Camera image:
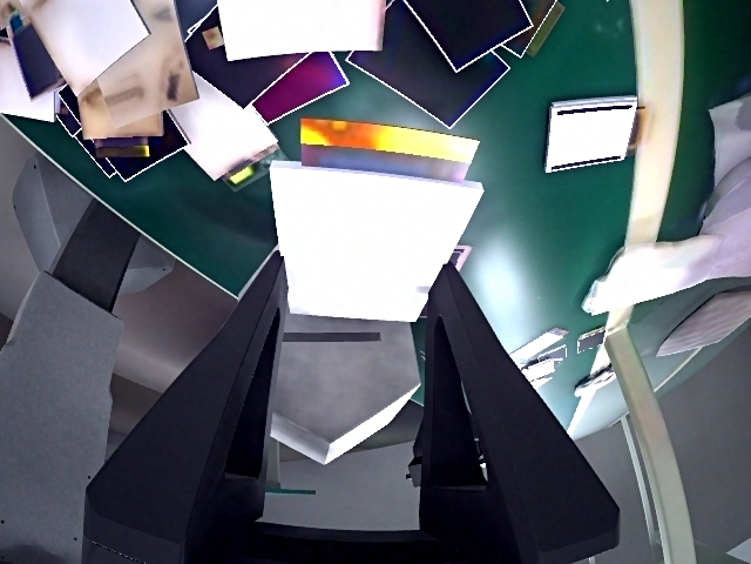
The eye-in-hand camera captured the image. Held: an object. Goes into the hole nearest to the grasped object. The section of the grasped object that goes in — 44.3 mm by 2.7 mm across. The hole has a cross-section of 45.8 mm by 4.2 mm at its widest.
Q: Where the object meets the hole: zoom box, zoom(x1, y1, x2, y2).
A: zoom(80, 30, 440, 390)
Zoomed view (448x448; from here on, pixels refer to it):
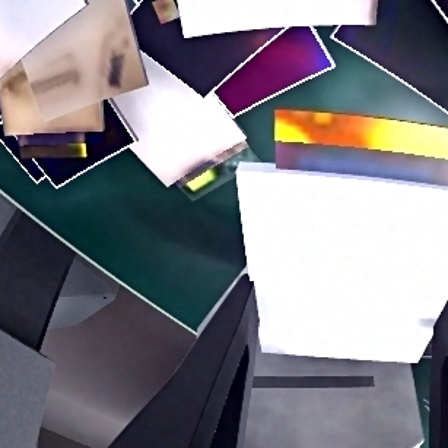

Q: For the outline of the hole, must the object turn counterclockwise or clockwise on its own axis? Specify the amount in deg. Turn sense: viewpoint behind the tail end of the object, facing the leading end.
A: counterclockwise, 6°

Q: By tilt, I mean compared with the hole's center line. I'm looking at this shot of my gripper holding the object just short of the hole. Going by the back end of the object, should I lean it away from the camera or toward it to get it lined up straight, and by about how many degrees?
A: Away from the camera, 6°

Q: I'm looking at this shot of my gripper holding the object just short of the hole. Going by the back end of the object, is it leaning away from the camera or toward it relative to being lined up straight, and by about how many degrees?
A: Toward the camera, 6°

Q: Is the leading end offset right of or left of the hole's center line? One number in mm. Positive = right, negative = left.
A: 9.5

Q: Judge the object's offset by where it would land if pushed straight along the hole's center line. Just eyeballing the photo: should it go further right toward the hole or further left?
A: It should go further left.

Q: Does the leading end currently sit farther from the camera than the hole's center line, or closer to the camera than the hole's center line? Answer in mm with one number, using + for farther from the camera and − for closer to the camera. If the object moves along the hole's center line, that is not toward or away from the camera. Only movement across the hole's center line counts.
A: -0.4

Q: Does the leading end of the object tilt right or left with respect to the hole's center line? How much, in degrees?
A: right, 1°

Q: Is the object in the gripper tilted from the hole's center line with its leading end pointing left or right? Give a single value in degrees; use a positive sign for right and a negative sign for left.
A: 1
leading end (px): (340, 354)
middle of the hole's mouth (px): (304, 382)
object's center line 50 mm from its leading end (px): (364, 232)
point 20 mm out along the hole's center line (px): (307, 348)
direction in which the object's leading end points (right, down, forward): [-0.14, 0.52, 0.84]
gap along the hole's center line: 20.5 mm
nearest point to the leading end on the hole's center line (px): (307, 347)
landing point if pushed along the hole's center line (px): (333, 387)
